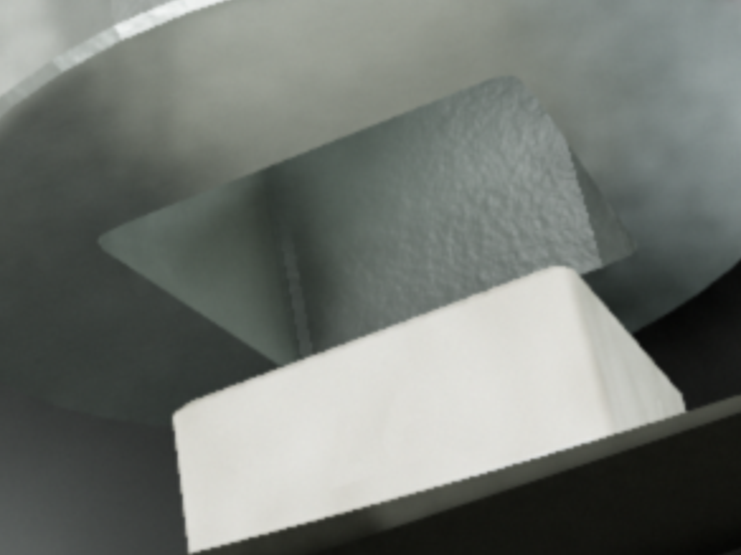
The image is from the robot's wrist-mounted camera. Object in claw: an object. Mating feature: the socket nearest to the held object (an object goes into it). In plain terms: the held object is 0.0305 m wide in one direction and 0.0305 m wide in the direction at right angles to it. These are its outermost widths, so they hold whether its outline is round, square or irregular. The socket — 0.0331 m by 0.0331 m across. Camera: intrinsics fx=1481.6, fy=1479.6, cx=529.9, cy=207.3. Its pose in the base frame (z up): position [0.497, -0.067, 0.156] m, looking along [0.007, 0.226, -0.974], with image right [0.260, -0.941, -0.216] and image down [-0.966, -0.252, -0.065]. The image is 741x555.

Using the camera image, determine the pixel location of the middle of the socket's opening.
(391, 246)
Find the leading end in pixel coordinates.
(446, 396)
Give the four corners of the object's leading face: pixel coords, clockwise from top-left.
(166, 405), (567, 255), (681, 389), (356, 503)
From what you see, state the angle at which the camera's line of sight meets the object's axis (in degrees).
67.6°
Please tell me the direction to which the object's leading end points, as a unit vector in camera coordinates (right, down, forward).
[-0.22, -0.85, 0.48]
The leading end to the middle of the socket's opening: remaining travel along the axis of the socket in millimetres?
12.4 mm
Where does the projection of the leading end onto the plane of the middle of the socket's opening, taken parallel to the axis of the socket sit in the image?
(415, 254)
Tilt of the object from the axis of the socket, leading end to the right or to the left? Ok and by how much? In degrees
right, 0.2°
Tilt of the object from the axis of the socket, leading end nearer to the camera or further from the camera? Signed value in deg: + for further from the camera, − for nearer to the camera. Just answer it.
+0.3
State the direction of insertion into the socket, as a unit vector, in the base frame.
[0.76, 0.54, -0.36]
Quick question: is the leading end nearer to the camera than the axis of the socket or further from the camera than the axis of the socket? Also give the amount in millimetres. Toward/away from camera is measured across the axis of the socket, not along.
further, 2.3 mm
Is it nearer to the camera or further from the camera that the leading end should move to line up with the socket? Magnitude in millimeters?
nearer, 2.3 mm
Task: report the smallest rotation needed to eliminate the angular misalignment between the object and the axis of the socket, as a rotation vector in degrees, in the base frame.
[0, 0, 0]
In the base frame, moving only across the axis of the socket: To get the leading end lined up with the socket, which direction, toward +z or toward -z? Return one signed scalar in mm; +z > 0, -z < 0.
+2.5
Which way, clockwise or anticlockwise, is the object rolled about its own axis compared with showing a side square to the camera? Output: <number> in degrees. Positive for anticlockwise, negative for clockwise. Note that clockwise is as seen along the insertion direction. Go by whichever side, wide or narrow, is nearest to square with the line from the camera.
+18.2
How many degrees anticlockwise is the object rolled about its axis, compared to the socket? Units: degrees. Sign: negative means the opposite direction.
+0.9
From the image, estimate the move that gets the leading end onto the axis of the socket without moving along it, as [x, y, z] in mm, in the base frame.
[0.3, 1.3, 2.5]
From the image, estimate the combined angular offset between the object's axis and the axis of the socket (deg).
0.3°
